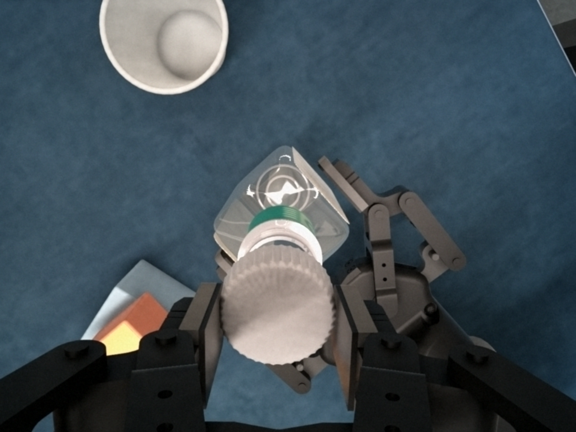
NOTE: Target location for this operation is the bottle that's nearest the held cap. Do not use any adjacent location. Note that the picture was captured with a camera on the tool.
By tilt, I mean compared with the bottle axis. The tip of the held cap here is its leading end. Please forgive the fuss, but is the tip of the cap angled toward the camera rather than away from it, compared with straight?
Yes
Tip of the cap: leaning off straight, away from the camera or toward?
Toward
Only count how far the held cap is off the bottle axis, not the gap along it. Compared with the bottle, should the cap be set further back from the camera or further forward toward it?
Further back
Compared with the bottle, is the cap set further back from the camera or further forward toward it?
Further forward
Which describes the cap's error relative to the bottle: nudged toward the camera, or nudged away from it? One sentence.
It's nudged toward the camera.
